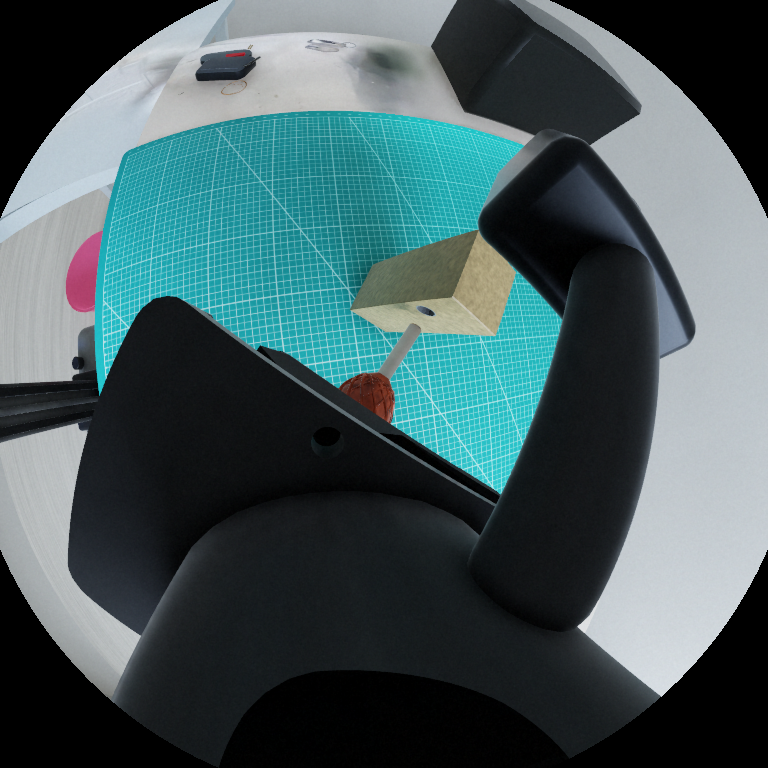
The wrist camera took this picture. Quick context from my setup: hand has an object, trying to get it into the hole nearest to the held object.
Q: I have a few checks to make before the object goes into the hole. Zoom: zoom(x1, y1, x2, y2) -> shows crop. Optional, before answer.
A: zoom(350, 290, 470, 410)
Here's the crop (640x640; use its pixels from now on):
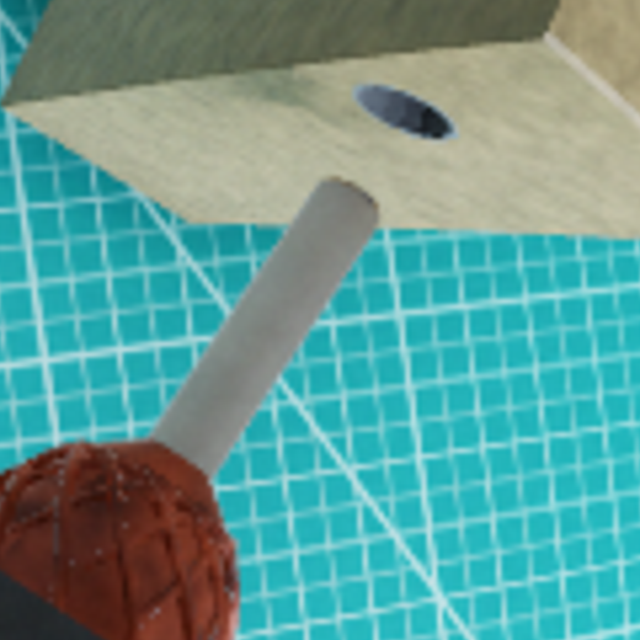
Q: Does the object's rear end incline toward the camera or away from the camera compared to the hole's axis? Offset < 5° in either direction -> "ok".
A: ok
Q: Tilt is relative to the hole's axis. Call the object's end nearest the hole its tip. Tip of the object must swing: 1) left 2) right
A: 1
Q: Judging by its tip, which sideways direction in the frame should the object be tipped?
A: Left
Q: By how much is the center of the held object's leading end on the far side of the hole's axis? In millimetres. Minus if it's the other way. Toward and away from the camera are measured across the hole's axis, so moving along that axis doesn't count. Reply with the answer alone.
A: 3.7
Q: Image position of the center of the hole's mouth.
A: (404,112)
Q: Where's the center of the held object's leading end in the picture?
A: (354,194)
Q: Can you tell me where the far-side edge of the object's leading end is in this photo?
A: (349,205)
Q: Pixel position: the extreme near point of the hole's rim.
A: (412,95)
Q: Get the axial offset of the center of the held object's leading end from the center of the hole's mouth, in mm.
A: 7.7
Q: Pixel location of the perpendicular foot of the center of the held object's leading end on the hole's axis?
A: (371,188)
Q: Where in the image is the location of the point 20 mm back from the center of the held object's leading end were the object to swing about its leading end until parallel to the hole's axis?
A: (265,397)
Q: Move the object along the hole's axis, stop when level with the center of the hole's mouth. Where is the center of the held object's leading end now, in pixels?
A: (386,120)
